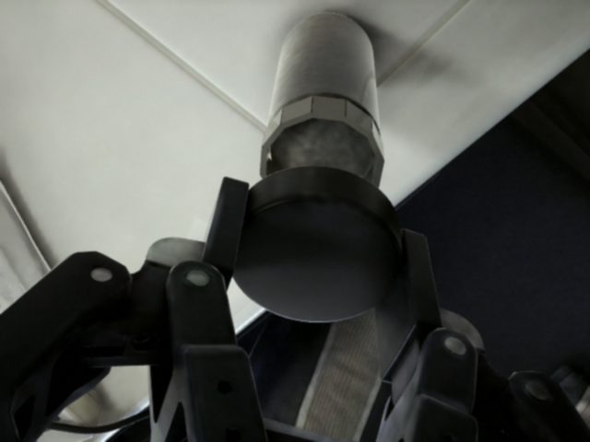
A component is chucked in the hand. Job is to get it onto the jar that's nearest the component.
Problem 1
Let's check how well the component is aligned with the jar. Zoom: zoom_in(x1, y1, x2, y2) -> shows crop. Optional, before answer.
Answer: zoom_in(220, 10, 530, 320)
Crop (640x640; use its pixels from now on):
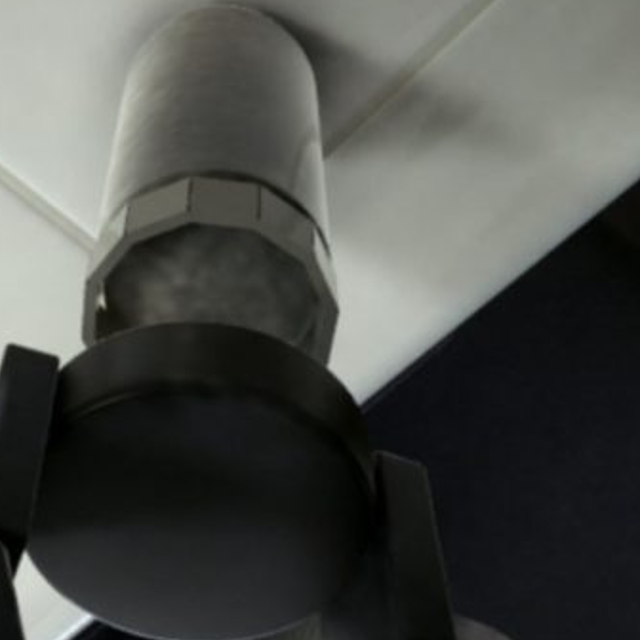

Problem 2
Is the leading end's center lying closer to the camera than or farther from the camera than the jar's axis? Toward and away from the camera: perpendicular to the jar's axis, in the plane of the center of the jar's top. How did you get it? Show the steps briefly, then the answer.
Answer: Leading end at (198,459), jar at (208,326)
Gap along the axis ≈ 36.0 mm
Pushed straight on, it lands at (205,315)
Its miss has a component of 10.8 px closer to the camera
Scale that way ≈ 5.57 px/mm
Offset = 10.8 / 5.57 = 1.9 mm
=> Closer

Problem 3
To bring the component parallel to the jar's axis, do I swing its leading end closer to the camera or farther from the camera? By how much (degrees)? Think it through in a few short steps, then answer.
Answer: If it were straight, the component would be seen about 38° from end-on
It's seen about 42° from end-on
Its tail end leans 42 - 38 = 4° farther from the camera, so its leading end points closer to the camera
=> 4 degrees farther

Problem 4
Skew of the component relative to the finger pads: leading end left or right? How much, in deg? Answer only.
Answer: 0 degrees

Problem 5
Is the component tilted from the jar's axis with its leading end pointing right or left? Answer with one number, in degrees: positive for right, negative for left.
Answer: +1

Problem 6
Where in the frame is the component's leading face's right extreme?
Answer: (372,470)

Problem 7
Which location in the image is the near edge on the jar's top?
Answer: (214,209)

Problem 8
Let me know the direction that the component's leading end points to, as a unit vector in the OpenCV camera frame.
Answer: [0.08, -0.65, 0.75]

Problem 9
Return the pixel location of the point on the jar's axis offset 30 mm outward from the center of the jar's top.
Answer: (202,443)

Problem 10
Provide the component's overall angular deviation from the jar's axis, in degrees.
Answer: 4

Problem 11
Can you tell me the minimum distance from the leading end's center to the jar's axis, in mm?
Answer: 2.0
